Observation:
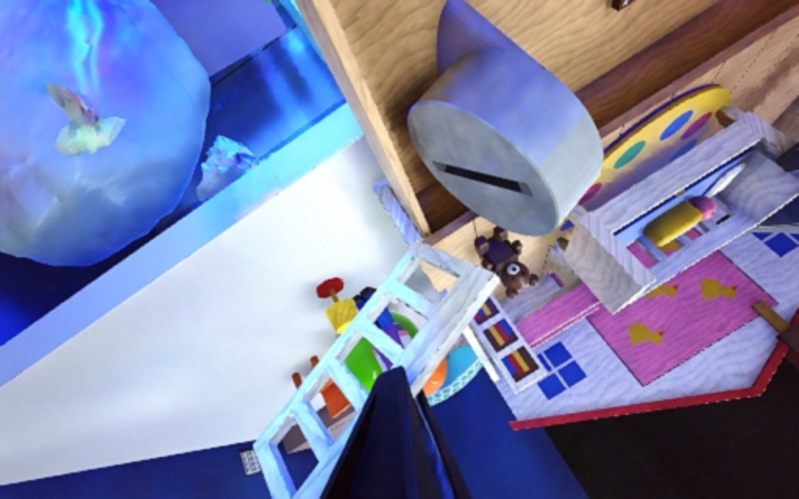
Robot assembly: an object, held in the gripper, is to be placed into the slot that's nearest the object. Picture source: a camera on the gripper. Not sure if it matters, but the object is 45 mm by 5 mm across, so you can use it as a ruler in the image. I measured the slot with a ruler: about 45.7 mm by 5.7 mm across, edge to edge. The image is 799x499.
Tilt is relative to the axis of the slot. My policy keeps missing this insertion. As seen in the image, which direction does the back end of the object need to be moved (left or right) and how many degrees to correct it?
Left, 3 degrees

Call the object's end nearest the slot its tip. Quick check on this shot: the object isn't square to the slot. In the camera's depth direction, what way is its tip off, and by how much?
Away from the camera, 3°

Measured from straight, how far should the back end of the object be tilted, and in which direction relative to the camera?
3°, away from the camera

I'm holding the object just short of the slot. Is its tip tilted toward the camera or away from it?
Away from the camera.

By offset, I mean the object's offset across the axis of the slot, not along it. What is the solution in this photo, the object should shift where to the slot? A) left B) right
A

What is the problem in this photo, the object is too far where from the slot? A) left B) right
B
